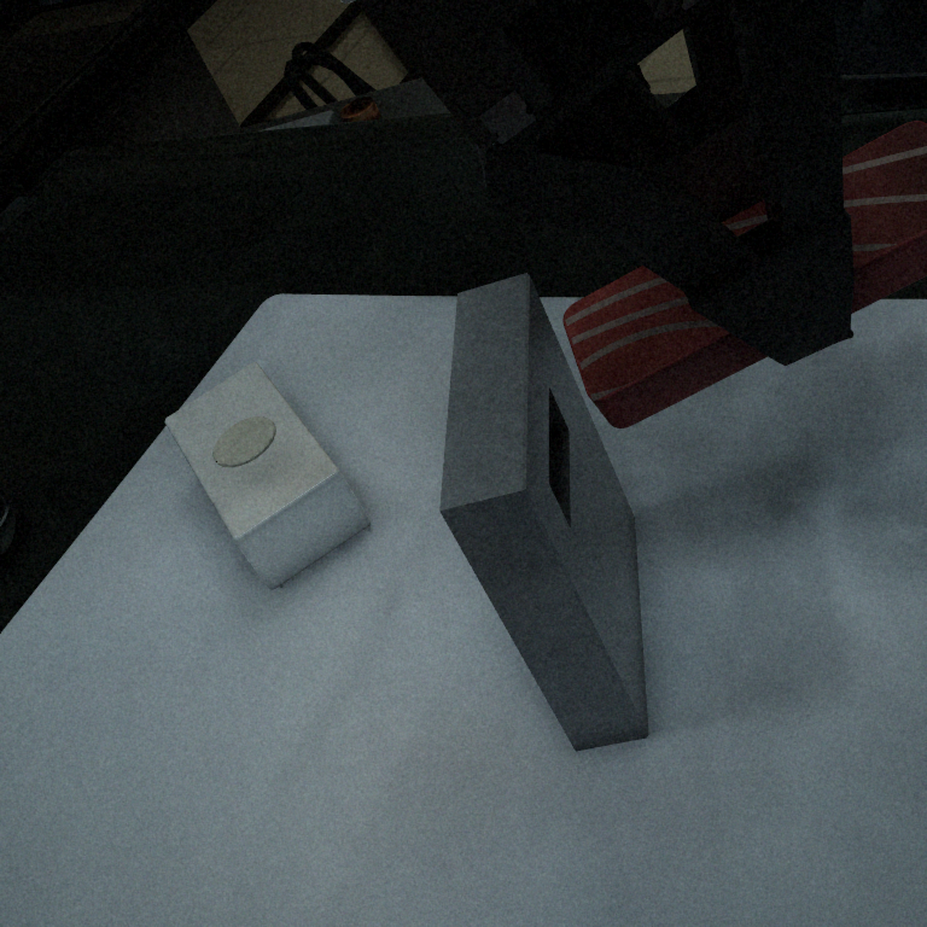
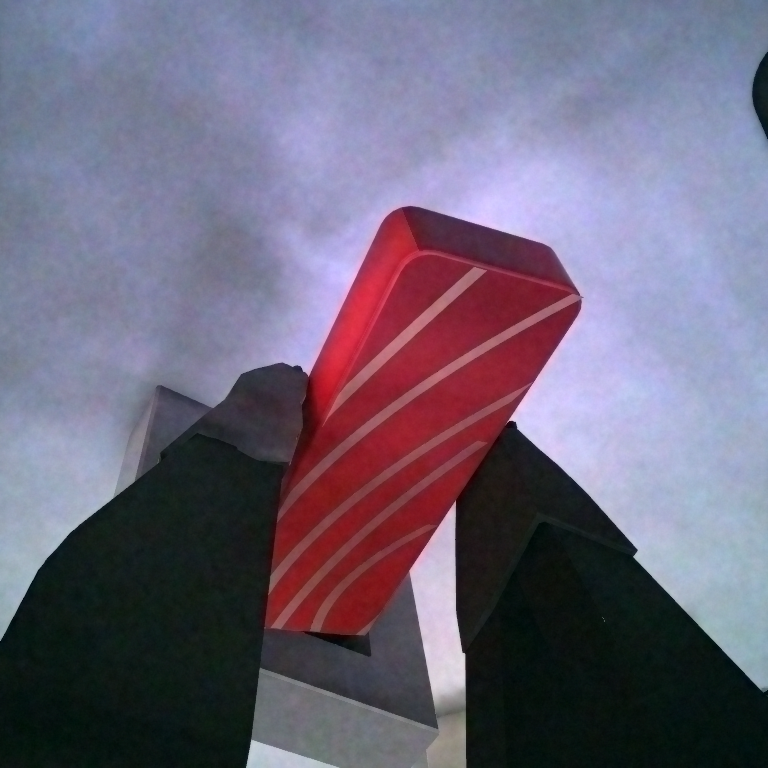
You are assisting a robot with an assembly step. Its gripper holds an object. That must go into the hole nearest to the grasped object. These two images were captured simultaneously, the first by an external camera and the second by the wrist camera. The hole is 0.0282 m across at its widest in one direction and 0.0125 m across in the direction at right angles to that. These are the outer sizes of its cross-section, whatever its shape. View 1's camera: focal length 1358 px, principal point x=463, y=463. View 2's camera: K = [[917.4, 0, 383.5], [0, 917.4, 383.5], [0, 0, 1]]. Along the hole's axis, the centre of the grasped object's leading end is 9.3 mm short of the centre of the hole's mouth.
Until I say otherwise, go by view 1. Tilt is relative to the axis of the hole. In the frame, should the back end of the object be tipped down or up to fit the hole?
down

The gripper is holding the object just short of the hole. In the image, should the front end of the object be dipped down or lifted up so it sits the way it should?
up

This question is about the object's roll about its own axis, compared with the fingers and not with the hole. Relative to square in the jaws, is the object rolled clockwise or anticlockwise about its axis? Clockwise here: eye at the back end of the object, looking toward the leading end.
anticlockwise

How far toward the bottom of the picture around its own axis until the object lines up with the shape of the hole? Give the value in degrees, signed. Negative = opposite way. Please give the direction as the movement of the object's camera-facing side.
-10

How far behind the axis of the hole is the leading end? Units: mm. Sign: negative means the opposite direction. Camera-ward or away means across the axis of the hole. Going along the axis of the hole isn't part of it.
-1.4

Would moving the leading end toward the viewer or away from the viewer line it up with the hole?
away
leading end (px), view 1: x=585, y=372
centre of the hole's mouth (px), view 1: x=559, y=455
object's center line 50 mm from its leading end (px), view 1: x=827, y=245
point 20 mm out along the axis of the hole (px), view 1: x=659, y=430
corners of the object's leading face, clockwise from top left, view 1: x=558, y=312, x=581, y=343, x=613, y=434, x=589, y=403
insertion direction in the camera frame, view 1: [-0.93, 0.24, 0.28]
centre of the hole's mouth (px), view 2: x=304, y=609
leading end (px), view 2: x=291, y=605
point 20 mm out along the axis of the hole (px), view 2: x=358, y=534
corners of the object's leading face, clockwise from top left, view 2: x=218, y=573, x=353, y=587, x=363, y=638, x=222, y=626
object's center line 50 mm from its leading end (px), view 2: x=412, y=392
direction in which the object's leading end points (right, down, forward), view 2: [-0.40, 0.73, 0.55]
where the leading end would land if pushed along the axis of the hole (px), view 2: x=266, y=642
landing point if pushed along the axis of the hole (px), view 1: x=539, y=384

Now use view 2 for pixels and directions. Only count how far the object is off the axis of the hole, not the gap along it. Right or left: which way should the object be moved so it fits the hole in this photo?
right

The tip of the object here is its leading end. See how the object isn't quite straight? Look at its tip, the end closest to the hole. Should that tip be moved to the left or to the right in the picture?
Left

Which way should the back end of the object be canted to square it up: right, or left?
It should be canted right.
